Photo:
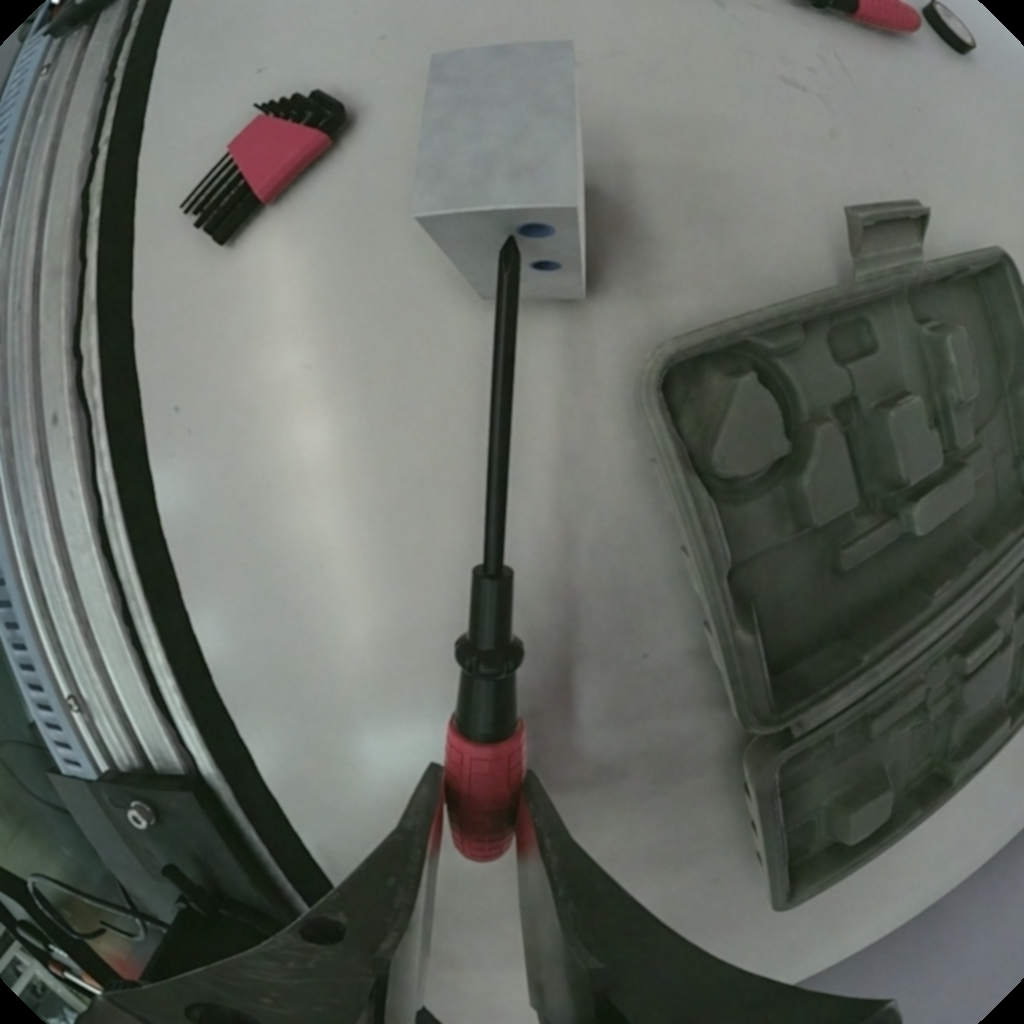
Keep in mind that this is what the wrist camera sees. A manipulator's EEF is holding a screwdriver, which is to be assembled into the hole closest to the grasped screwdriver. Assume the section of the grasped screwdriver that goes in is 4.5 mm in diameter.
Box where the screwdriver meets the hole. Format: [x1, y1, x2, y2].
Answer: [420, 200, 580, 360]
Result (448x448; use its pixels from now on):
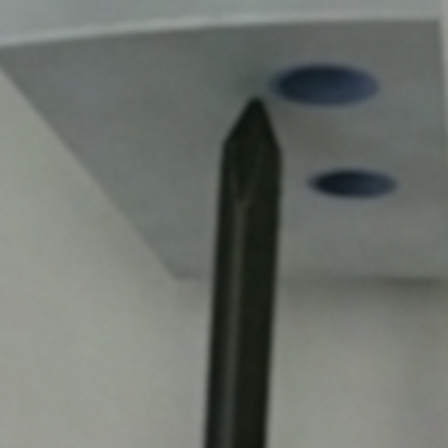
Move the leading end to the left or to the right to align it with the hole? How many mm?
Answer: 4 mm right
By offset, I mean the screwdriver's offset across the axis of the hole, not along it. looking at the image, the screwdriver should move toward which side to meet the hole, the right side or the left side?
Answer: the right side
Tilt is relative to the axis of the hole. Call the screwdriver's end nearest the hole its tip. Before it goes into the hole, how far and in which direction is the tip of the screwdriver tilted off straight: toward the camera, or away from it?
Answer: 8° toward the camera
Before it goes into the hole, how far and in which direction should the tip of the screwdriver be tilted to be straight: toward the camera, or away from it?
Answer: 8° away from the camera
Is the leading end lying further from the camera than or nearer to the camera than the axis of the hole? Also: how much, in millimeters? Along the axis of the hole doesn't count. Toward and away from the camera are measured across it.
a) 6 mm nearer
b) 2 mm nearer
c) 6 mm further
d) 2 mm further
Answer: d
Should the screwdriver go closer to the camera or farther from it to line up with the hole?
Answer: Closer
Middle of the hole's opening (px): (323, 85)
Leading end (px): (255, 98)
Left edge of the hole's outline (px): (277, 84)
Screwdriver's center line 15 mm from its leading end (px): (243, 309)
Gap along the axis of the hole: 0 mm
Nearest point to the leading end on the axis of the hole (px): (323, 88)
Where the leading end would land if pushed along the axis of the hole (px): (255, 96)
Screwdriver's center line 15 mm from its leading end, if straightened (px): (249, 303)
